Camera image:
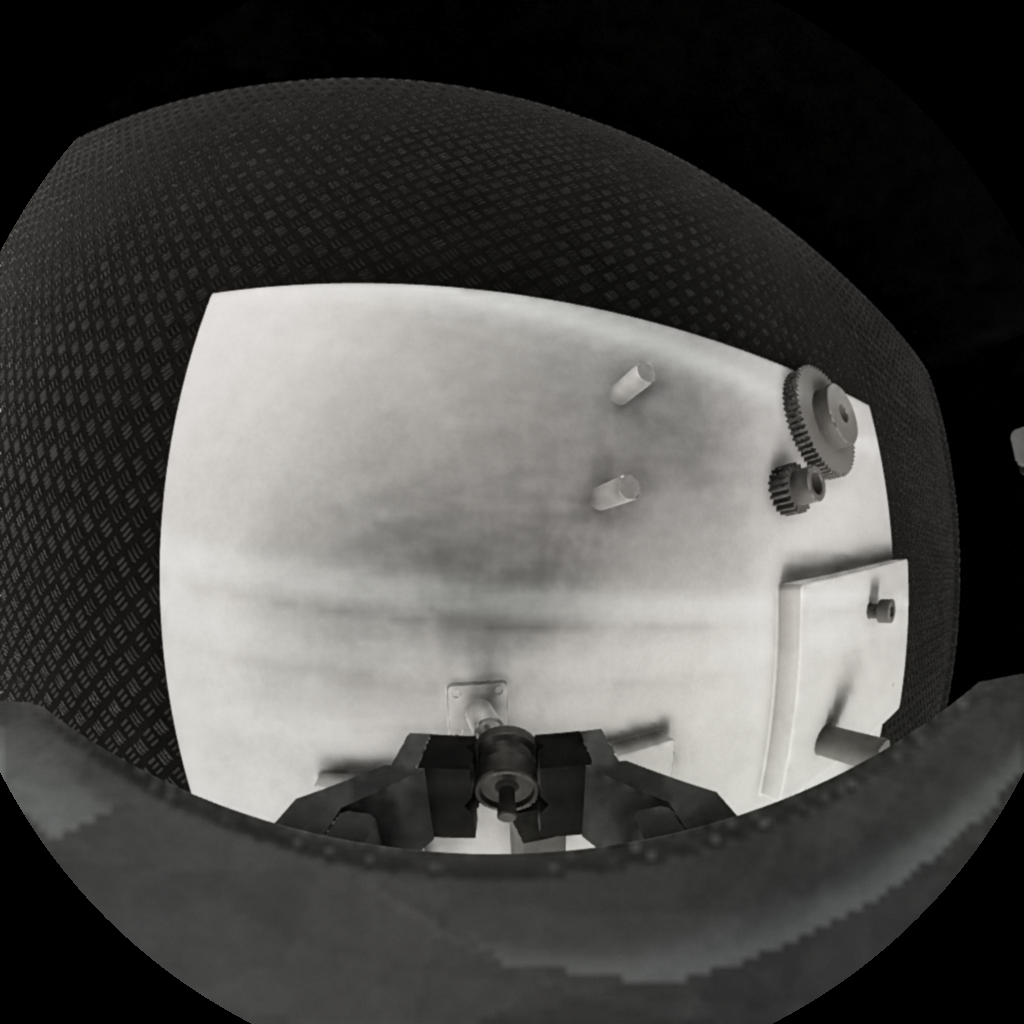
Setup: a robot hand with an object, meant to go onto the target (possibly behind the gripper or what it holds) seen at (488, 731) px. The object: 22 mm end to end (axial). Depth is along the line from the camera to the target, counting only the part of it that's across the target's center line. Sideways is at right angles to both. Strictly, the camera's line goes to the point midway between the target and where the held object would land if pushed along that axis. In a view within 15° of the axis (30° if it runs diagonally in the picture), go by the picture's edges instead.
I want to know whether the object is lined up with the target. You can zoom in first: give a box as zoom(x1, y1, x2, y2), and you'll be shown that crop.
zoom(430, 720, 590, 880)
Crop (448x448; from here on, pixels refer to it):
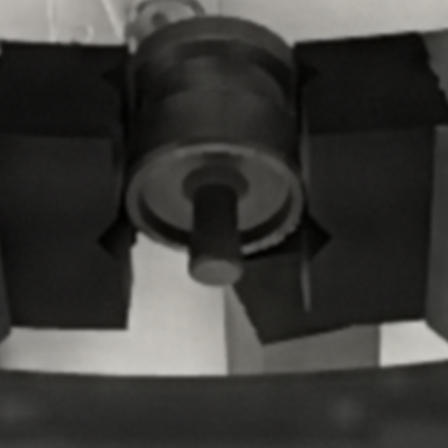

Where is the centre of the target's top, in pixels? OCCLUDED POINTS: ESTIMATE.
(164, 30)

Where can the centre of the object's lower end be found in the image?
(213, 79)

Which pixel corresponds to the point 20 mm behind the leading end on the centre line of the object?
(215, 251)

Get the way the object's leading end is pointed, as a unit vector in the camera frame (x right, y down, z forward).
[-0.02, -0.10, 0.99]

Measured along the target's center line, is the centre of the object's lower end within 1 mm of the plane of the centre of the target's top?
no

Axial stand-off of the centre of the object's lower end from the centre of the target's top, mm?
11.1 mm

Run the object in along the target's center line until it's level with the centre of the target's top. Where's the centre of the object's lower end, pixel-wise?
(185, 30)

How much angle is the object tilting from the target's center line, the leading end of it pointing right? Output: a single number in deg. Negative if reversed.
18

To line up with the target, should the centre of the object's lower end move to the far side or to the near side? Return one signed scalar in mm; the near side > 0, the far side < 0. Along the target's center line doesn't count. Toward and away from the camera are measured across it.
0.9

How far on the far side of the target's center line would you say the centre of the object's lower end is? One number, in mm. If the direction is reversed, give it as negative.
0.9

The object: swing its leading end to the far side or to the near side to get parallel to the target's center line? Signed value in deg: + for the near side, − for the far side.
-8
